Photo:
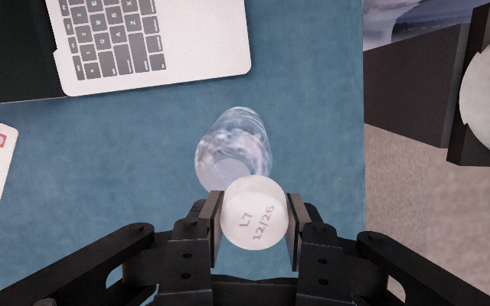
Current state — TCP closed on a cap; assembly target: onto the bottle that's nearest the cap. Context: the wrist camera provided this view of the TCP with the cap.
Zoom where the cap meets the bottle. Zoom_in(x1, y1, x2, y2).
zoom_in(160, 100, 320, 260)
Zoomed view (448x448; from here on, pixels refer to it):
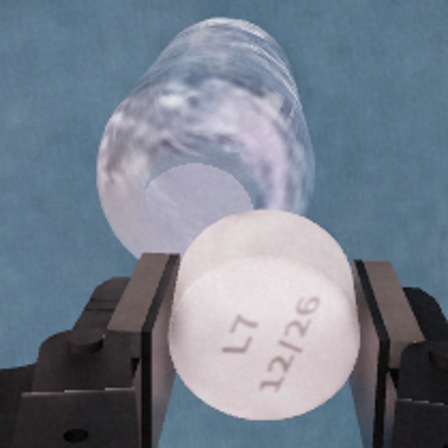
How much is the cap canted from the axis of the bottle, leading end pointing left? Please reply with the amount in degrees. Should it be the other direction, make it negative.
-0.6
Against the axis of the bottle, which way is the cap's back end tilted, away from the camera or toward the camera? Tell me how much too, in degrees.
away, 8.2°
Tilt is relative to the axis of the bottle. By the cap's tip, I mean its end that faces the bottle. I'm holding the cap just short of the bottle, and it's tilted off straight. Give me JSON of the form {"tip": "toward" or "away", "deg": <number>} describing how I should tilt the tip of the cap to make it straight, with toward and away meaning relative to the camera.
{"tip": "away", "deg": 8.2}
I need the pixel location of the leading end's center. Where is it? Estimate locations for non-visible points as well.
(264, 288)
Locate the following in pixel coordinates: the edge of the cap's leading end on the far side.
(258, 362)
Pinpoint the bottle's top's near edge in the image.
(199, 163)
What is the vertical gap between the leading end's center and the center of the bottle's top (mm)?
32 mm
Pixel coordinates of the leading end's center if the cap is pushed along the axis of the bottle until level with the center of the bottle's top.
(261, 231)
